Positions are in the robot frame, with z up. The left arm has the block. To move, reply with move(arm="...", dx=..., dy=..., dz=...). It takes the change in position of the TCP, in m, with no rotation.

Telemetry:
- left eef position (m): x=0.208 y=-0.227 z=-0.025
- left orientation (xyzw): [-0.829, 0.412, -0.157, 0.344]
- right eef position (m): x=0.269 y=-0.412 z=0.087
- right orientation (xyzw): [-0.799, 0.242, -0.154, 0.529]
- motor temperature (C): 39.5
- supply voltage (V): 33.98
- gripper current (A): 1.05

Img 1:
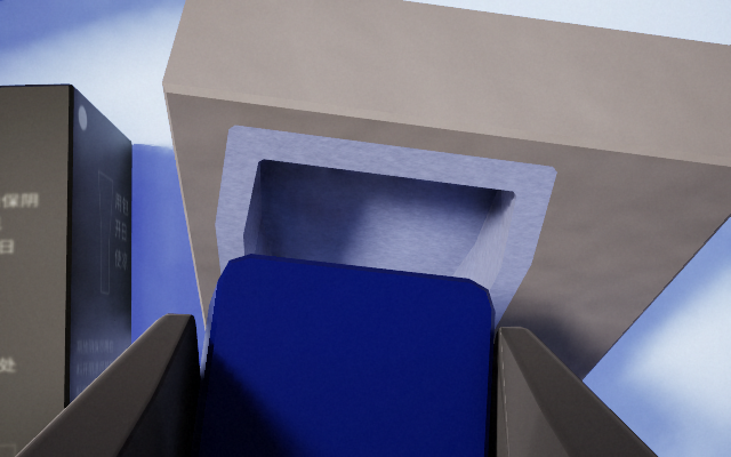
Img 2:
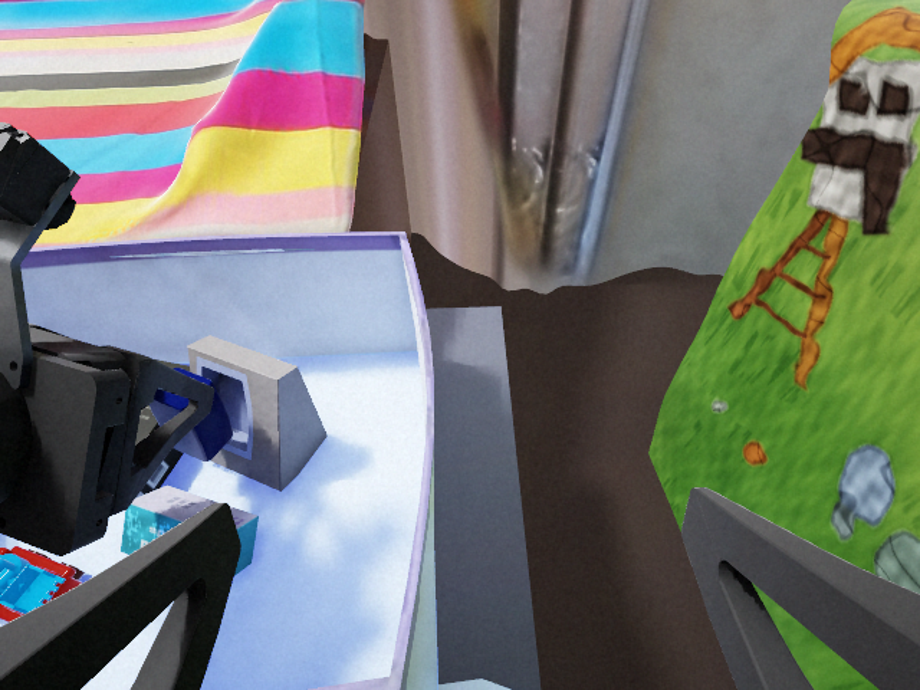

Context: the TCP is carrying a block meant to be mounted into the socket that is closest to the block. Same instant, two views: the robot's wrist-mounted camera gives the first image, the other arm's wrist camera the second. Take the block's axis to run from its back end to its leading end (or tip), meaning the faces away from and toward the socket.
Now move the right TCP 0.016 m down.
move(arm="right", dx=0.000, dy=0.000, dz=-0.016)
